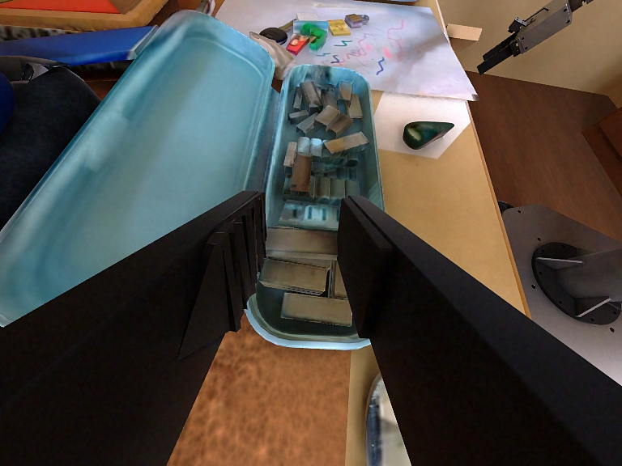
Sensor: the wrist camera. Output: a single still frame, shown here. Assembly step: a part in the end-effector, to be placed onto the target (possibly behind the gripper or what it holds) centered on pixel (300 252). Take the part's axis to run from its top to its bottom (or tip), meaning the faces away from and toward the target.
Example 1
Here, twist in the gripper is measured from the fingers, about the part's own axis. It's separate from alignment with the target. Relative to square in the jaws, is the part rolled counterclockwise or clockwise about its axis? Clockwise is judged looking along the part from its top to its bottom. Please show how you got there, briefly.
Across its bottom, its midline runs from [267, 244] to [336, 248]
Square in the fingers, that would run from [267, 245] to [336, 247]
So it's rolled about 2° clockwise
Answer: Clockwise

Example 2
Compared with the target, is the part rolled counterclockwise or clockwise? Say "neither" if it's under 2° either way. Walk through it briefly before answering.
Across its bottom, its midline runs from [267, 244] to [336, 248]
Matched to the target, that would run from [268, 241] to [336, 251]
So it's rolled about 6° counterclockwise
Answer: Counterclockwise

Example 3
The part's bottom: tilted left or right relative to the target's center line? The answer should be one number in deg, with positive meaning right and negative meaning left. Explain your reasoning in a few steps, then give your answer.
Bottom at [302, 246]
10 mm back along its center line: [302, 236]
If it were straight, that would be at [302, 238]
The difference has a component of 0.6 px left
At about 2.31 px/mm, that's 0.6 / 2.31 = 0.3 mm
Its top leans asin(0.3 / 10) = 2° that way, so its bottom points right
Answer: +2
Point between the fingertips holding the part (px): [302, 225]
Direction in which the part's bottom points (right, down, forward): [-0.06, 0.48, 0.87]
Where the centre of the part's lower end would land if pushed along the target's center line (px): [301, 251]
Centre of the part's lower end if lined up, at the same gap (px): [301, 247]
